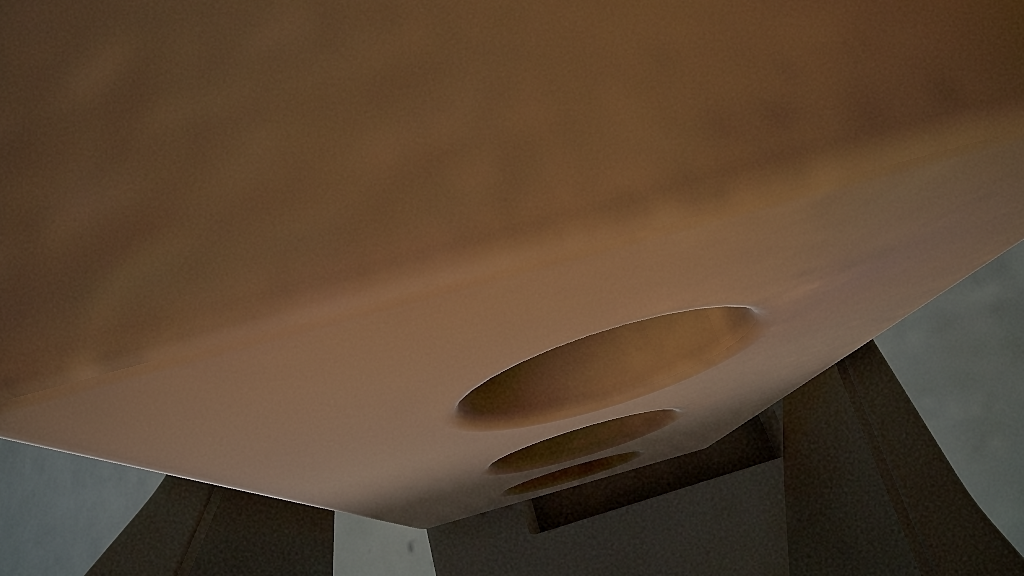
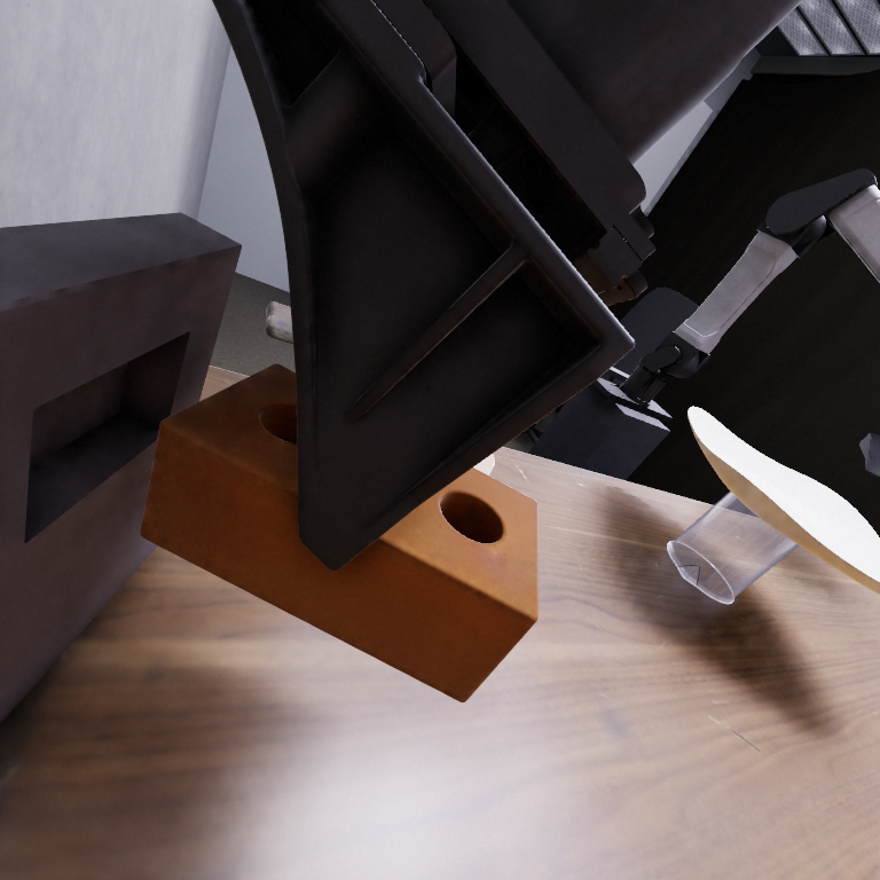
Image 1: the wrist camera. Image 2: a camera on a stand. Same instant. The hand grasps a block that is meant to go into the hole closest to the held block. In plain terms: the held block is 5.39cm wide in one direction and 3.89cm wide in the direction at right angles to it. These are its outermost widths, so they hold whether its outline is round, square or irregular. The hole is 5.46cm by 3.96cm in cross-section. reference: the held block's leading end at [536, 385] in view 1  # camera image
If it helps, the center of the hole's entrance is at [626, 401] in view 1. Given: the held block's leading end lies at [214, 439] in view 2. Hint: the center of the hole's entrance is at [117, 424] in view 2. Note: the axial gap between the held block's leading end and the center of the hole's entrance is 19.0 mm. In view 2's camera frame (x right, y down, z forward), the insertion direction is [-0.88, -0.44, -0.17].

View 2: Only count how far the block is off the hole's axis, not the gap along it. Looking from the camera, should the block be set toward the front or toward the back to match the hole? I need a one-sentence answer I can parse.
It should be set toward the front.

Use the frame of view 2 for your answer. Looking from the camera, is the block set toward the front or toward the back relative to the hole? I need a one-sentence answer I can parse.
It is set toward the back.

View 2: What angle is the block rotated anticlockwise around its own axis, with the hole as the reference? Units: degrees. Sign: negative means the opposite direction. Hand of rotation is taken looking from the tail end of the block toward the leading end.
-0.6

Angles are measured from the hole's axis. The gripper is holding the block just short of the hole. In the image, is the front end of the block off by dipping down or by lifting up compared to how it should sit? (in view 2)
up

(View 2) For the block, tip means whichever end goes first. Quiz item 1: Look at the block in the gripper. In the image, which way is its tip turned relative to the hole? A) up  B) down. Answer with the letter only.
A

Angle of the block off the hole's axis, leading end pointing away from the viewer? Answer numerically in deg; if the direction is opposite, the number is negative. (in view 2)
+8.0

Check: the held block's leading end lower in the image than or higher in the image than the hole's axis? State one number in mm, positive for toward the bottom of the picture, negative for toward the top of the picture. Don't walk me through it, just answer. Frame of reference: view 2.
-7.1

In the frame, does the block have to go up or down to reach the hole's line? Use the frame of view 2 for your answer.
It has to go down in the frame.
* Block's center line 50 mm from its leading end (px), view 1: [533, 284]
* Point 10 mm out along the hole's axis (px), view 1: [624, 390]
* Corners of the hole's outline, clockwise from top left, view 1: [481, 356], [714, 278], [793, 453], [530, 536]
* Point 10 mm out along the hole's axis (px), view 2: [155, 440]
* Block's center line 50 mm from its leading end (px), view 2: [359, 515]
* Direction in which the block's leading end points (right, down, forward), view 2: [-0.88, -0.47, -0.02]
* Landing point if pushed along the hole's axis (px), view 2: [151, 411]
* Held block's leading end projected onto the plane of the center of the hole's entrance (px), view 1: [550, 406]
